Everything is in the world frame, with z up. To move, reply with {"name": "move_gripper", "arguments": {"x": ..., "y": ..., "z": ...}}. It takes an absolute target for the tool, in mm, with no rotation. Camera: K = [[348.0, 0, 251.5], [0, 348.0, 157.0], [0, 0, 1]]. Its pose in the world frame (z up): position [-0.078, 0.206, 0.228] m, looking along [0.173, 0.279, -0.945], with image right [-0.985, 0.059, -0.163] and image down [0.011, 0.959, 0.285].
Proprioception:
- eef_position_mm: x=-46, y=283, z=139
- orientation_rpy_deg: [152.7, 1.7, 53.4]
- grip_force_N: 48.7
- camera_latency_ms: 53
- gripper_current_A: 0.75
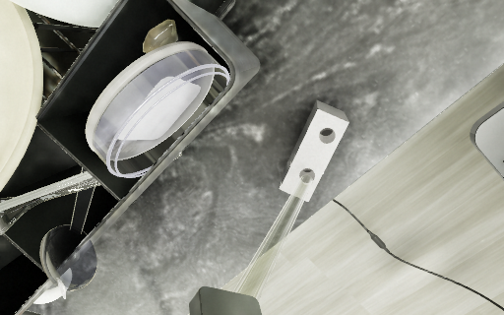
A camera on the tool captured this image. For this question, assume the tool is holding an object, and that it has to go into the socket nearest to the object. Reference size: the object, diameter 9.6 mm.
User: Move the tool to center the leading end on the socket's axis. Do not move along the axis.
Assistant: {"name": "move_gripper", "arguments": {"x": -46, "y": 281, "z": 139}}
